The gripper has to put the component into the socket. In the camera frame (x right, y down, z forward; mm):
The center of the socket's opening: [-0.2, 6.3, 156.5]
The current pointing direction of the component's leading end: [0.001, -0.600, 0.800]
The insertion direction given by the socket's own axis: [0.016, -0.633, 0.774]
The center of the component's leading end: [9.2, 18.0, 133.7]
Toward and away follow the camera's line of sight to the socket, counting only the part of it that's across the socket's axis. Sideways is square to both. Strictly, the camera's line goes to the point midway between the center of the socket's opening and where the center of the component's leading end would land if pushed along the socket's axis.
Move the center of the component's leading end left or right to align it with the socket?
left
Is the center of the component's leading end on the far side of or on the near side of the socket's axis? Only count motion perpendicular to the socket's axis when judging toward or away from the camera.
near side
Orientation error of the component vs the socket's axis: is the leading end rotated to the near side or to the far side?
far side
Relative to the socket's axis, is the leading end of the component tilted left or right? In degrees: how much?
left, 0.9°
